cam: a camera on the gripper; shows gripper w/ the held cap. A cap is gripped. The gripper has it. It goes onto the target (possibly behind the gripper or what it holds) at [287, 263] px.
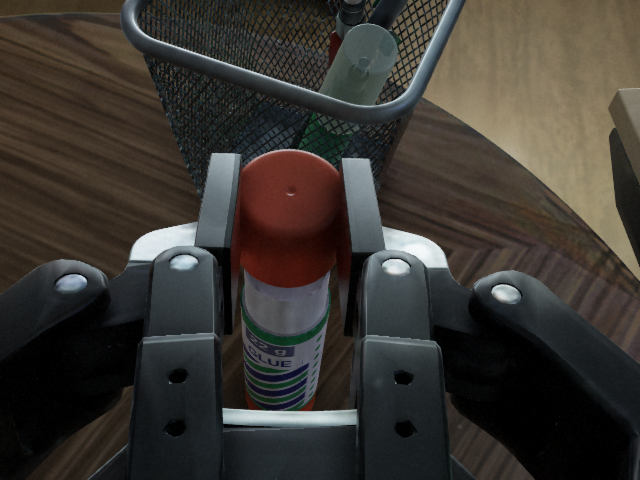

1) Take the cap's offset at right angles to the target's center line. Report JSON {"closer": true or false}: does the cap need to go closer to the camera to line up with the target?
{"closer": false}
